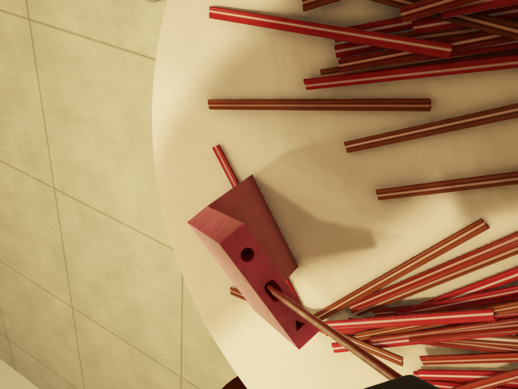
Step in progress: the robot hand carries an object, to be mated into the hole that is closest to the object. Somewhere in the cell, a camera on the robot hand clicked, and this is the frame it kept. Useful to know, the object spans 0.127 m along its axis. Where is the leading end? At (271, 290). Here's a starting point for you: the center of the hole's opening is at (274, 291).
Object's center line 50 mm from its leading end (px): (318, 323)
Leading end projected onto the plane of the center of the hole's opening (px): (265, 285)
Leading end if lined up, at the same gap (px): (281, 295)
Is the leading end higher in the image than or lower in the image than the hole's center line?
Higher
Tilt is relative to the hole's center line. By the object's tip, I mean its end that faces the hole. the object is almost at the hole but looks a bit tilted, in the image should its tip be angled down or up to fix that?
its tip should be angled up.
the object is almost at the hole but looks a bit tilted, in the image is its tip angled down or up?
its tip is angled down.
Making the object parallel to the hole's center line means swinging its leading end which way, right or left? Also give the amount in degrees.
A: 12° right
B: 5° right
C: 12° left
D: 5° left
D
